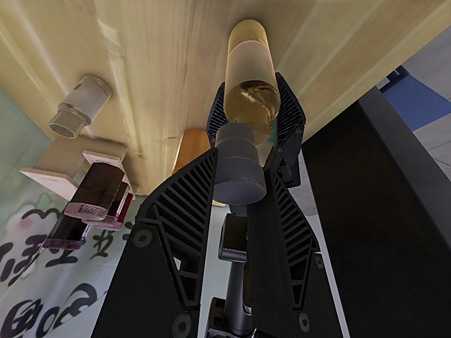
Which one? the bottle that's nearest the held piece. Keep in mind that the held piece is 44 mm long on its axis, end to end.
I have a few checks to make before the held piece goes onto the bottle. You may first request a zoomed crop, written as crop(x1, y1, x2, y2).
crop(170, 90, 280, 200)
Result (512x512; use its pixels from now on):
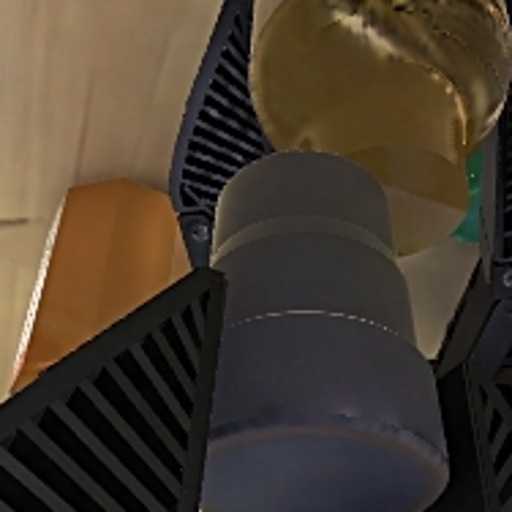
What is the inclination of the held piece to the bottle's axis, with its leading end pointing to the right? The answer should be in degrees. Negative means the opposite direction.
-1.1
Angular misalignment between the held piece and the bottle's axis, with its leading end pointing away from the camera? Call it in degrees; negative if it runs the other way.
2.9
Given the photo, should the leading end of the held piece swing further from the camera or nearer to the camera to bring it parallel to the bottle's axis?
nearer
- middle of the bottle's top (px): (385, 207)
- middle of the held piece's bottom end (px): (302, 219)
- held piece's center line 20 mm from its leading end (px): (302, 323)
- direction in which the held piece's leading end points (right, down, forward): [0.04, -0.83, 0.55]
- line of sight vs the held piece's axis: 44.5 degrees
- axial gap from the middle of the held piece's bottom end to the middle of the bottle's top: 0.0027 m
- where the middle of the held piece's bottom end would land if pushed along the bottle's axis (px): (302, 206)
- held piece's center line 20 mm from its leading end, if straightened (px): (299, 328)
